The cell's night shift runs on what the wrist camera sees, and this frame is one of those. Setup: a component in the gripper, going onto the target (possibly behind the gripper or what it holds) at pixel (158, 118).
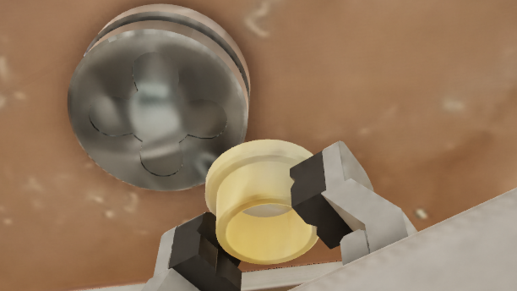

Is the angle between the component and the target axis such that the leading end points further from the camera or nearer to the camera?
nearer

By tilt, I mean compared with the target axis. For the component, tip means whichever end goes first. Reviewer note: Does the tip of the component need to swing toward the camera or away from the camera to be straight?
The tip needs to swing 12° away from the camera.

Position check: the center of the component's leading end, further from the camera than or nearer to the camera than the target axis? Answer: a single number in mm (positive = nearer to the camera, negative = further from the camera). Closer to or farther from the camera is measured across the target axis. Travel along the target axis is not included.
-10

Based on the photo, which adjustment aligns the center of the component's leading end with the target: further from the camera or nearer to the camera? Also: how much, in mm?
nearer, 10 mm

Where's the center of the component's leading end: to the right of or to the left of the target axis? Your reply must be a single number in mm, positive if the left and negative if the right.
-32

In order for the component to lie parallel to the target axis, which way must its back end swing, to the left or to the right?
left
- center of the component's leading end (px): (266, 185)
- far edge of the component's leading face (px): (255, 225)
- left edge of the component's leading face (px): (205, 179)
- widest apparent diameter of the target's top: 185 px
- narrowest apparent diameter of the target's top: 159 px
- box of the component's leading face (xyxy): [205, 139, 325, 225]
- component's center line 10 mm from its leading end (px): (267, 211)
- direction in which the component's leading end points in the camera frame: [-0.10, -0.68, 0.72]
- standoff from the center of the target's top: 11 mm
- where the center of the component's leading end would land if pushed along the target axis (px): (265, 166)
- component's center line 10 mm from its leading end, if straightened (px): (266, 205)
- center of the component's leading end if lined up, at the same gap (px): (152, 135)
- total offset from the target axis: 34 mm
